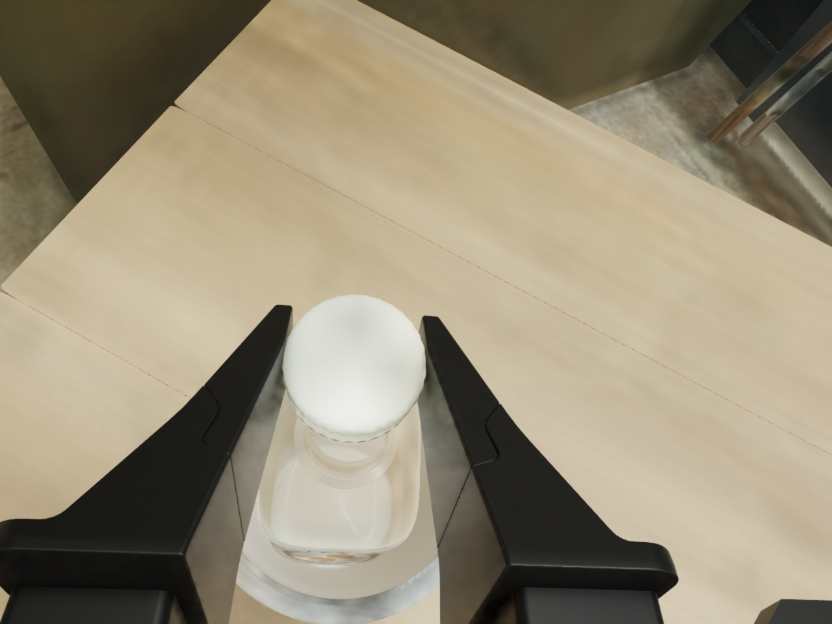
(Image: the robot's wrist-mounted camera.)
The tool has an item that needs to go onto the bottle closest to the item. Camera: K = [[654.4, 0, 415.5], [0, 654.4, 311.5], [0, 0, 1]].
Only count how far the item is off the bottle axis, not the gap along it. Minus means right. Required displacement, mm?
-1.6 mm
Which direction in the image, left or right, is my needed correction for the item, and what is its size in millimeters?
Right, 1.6 mm
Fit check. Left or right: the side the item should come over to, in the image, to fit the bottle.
Right
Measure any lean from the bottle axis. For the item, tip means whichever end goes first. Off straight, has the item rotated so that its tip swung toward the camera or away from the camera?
Away from the camera
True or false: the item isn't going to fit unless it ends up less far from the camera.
True
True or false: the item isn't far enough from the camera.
False
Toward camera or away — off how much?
7.2 mm away from the camera.
